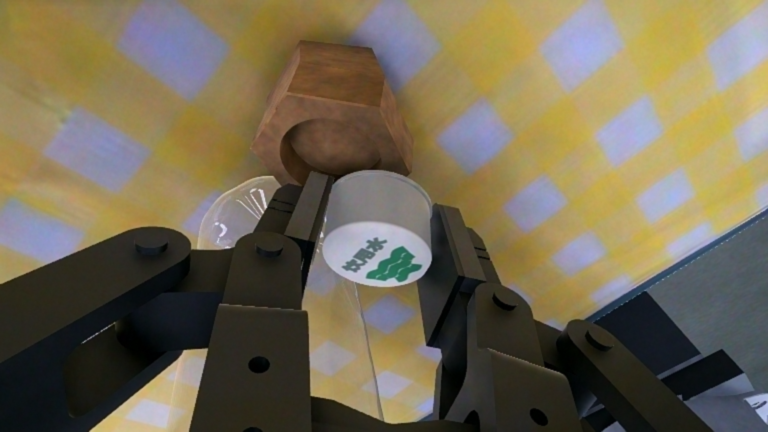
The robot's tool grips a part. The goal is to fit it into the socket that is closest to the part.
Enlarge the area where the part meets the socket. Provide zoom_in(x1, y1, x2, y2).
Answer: zoom_in(210, 70, 520, 380)
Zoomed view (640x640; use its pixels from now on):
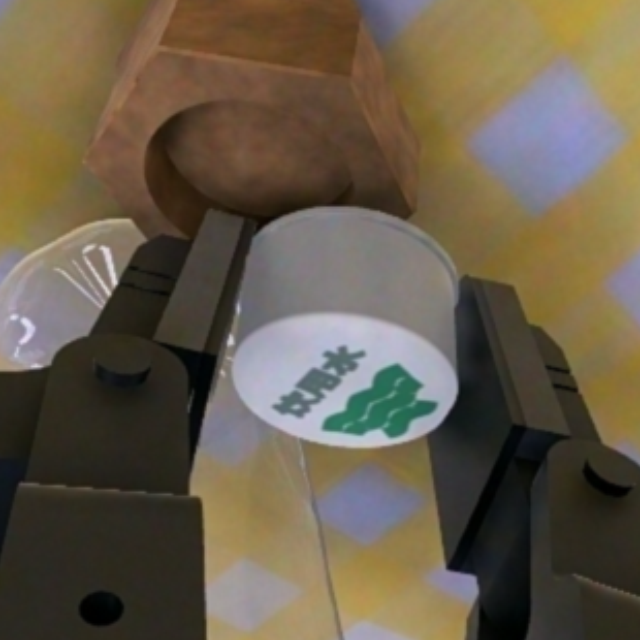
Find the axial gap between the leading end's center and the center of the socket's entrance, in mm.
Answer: 15.4
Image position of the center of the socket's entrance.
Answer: (249, 188)
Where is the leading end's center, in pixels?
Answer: (349, 284)
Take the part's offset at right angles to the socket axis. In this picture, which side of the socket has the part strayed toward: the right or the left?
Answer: It has strayed toward the right.
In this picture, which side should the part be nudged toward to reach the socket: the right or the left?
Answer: It should be nudged toward the left.
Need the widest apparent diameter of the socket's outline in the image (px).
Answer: 215
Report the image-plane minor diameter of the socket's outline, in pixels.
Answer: 154
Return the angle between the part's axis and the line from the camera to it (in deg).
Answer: 50
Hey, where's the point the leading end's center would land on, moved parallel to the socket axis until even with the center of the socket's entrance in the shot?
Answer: (358, 210)
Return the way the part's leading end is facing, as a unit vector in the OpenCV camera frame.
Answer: [0.09, -0.77, 0.63]
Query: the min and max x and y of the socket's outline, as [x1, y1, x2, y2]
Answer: [143, 100, 354, 261]
